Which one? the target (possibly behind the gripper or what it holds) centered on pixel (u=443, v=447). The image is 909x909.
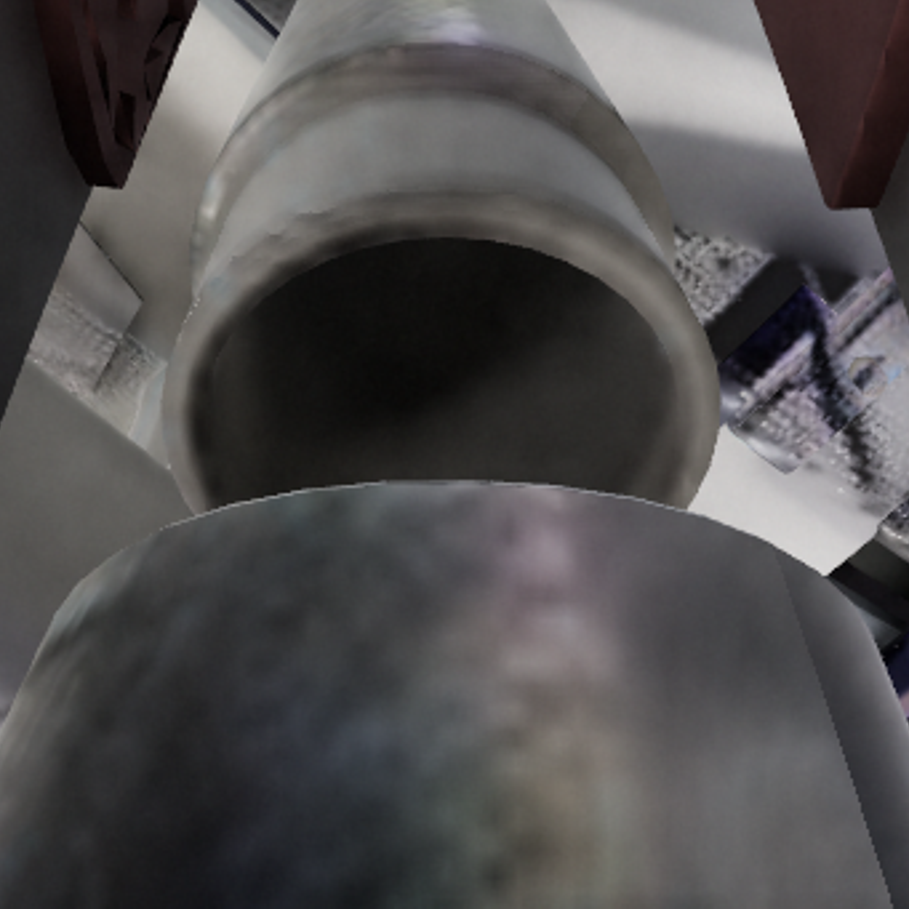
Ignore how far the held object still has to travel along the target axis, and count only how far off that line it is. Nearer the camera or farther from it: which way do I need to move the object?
Nearer the camera.

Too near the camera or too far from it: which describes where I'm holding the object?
Too far from it.

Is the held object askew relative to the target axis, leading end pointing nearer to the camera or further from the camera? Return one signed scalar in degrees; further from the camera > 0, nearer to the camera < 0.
-2

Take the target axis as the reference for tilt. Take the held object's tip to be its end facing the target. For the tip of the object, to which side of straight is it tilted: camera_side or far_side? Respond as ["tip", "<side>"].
["tip", "camera_side"]
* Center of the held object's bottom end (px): [459, 759]
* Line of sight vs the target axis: 38°
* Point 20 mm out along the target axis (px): [453, 592]
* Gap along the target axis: 30.0 mm
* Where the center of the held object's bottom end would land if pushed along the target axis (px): [444, 523]
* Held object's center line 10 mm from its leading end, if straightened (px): [467, 862]
